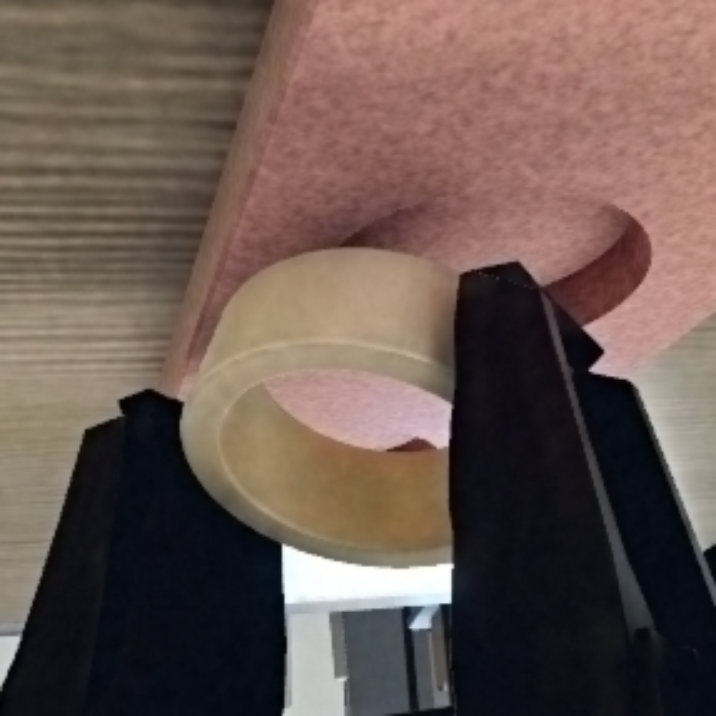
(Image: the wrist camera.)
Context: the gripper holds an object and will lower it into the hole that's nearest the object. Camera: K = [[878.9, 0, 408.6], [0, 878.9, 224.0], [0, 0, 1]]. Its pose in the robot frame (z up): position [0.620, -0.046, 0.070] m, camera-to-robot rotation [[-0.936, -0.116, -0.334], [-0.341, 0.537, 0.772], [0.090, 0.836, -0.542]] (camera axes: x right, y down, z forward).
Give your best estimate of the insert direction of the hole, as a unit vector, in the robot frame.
[0.00, 0.00, -1.00]

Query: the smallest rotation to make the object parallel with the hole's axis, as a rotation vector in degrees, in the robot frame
[-13, -18, 0]

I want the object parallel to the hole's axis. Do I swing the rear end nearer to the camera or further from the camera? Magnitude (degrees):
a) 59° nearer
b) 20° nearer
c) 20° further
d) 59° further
c

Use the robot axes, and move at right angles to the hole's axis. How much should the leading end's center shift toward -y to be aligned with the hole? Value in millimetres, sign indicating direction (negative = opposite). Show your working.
Move to the right ≈ 14.6 mm, along [-0.91, -0.41, 0.00]
Move further from the camera ≈ 2.6 mm, along [-0.41, 0.91, 0.00]
y: 14.6 × -0.41 + 2.6 × 0.91 = -3.6 mm
Answer: 3.6

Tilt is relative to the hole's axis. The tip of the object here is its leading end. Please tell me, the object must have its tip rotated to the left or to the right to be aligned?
To the left.

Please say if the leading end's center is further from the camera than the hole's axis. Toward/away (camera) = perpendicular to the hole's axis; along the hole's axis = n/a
No

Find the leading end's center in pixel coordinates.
(379, 369)

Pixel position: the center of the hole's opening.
(483, 284)

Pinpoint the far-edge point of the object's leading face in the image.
(387, 470)

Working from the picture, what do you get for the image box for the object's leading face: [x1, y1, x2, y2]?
[220, 245, 543, 469]

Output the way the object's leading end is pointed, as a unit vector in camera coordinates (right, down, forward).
[0.13, -0.62, 0.78]

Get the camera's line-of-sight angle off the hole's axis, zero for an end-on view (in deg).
62°

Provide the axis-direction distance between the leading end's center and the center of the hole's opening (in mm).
11.7 mm

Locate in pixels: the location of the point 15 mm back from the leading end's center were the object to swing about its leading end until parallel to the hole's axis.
(388, 490)

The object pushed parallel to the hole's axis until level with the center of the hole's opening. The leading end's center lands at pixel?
(372, 287)
